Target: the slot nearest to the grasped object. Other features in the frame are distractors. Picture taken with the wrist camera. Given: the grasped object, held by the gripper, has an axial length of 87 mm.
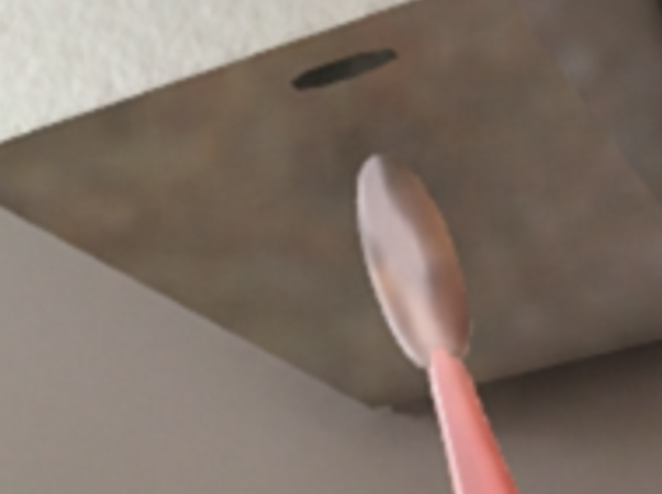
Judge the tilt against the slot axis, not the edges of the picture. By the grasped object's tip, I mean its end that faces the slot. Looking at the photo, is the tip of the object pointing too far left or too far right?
It's pointing too far left.
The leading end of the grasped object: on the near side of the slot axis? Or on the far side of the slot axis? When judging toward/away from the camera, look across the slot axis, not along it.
Far side
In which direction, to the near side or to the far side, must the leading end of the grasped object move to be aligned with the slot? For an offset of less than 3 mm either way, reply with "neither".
Near side
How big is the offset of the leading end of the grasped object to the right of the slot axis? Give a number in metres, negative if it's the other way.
0.0012
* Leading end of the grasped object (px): [377, 159]
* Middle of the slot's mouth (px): [344, 69]
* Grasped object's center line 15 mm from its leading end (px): [438, 345]
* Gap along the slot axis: 0.0020 m
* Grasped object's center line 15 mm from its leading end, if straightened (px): [412, 351]
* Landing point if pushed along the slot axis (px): [373, 136]
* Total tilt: 7°
